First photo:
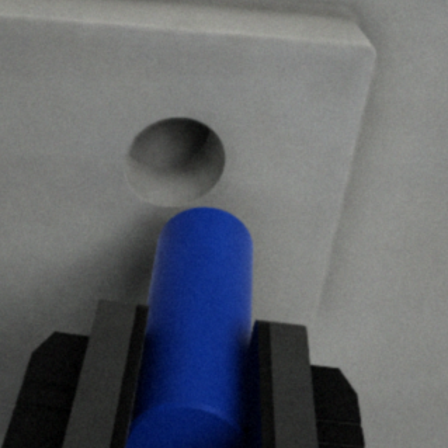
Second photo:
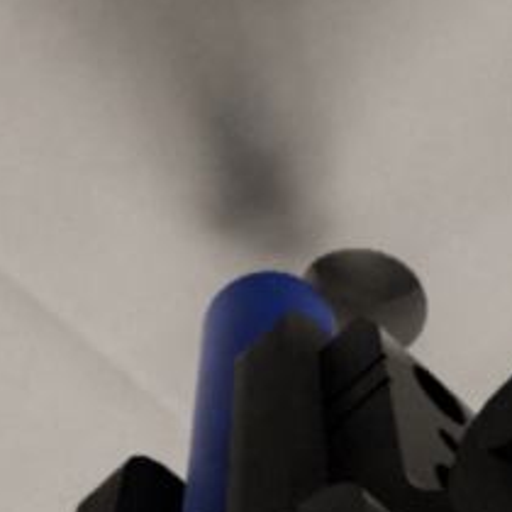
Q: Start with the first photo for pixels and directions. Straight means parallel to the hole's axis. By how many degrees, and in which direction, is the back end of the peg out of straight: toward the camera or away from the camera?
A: 5°, toward the camera
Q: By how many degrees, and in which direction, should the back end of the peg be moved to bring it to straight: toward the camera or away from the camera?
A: 5°, away from the camera
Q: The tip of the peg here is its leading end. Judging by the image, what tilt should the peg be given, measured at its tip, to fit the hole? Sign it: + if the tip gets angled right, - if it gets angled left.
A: -12°
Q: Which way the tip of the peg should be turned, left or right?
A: It should be turned to the left.
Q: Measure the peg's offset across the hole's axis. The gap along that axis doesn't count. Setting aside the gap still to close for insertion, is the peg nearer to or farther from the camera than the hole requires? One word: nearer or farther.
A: farther
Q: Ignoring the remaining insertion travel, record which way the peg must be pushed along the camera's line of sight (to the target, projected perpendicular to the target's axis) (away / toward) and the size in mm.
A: Toward, 10.2 mm
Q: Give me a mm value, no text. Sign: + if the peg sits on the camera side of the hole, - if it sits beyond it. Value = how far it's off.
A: -10.2
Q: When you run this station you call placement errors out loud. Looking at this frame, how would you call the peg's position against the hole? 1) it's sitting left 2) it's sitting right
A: 2
